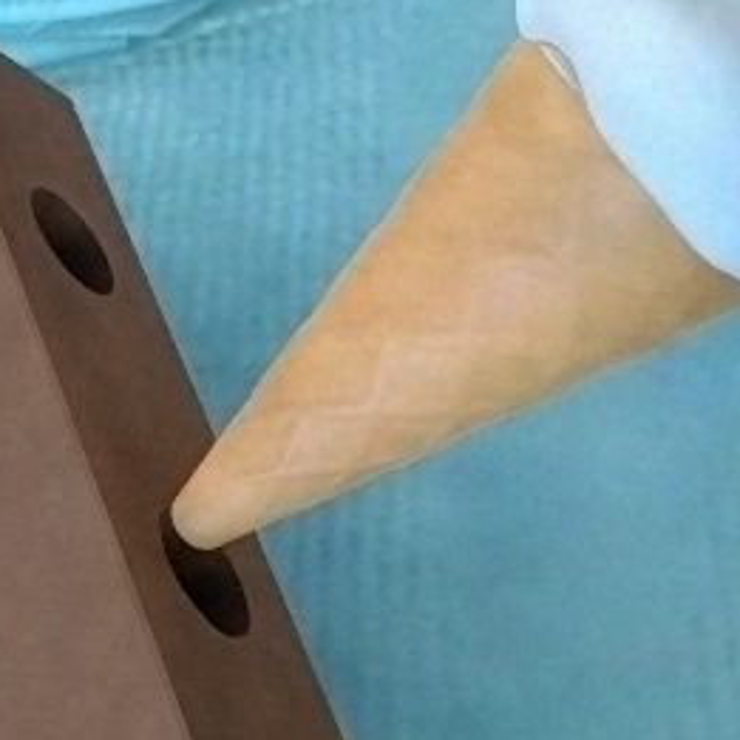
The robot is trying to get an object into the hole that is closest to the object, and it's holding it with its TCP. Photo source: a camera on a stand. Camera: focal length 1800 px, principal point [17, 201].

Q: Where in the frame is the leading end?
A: [182, 533]

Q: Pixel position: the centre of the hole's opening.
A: [205, 571]

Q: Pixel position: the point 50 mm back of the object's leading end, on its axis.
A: [613, 185]

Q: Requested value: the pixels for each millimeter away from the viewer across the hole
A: 3.9

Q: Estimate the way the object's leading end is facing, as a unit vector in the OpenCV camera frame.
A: [-0.70, 0.64, 0.31]

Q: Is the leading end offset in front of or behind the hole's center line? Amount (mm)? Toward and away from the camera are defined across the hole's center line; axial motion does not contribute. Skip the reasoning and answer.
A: in front, 6.5 mm

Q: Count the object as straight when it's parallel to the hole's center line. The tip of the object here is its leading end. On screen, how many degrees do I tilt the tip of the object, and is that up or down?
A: 6°, up
